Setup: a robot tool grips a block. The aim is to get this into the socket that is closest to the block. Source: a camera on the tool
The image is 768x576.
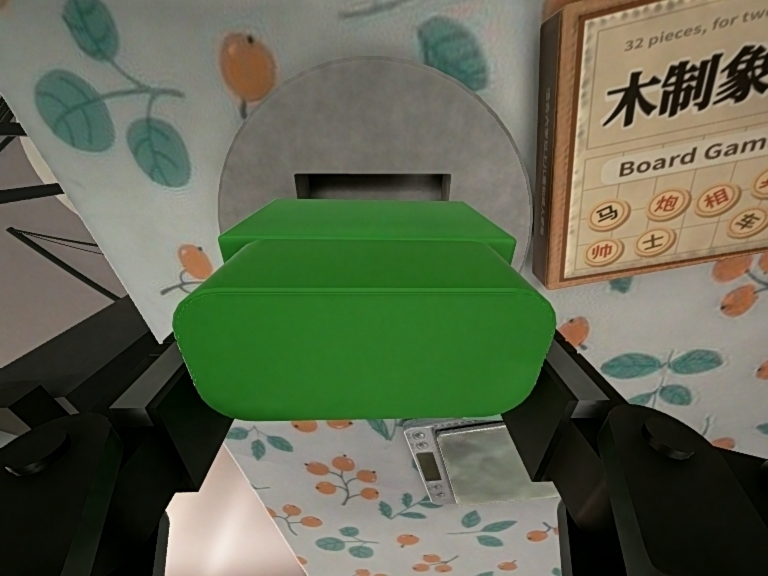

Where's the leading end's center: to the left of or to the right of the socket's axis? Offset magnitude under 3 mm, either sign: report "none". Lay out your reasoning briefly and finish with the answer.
Leading end at [370, 285], socket at [373, 249]
Gap along the axis ≈ 29.6 mm
Pushed straight in, it lands at [375, 256]
Its miss has a component of 2.9 px to the right
Scale that way ≈ 2.16 px/mm
Offset = 2.9 / 2.16 = 1.3 mm
Answer: none

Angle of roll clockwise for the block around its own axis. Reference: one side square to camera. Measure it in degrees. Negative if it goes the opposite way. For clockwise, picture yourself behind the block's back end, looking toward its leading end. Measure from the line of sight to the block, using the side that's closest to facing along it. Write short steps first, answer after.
Across its leading end, its midline runs from [287, 285] to [452, 285]
Square to the camera, that would run from [286, 285] to [452, 286]
So it's rolled about 0°
Answer: 0

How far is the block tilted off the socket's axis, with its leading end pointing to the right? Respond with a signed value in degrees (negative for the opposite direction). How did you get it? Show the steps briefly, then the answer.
Leading end at [370, 285]
50 mm back along its center line: [370, 391]
If it were straight, that would be at [355, 389]
The difference has a component of 15.2 px to the right
At about 4.55 px/mm, that's 15.2 / 4.55 = 3.3 mm
Its back end leans asin(3.3 / 50) = 4° that way, so its leading end points to the left
Answer: -4

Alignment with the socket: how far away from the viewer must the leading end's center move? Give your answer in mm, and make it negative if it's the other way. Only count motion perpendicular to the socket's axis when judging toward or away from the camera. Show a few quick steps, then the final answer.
Leading end at [370, 285], socket at [373, 249]
Gap along the axis ≈ 29.6 mm
Pushed straight in, it lands at [375, 256]
Its miss has a component of 7.3 px away from the viewer
Scale that way ≈ 2.03 px/mm
Offset = 7.3 / 2.03 = 3.6 mm
Answer: -3.6

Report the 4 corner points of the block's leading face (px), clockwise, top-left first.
[273, 198], [465, 201], [442, 349], [297, 351]

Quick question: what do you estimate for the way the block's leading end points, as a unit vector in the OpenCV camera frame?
[-0.04, -0.47, 0.88]

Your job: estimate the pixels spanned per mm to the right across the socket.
2.2

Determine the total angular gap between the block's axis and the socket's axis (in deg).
4°
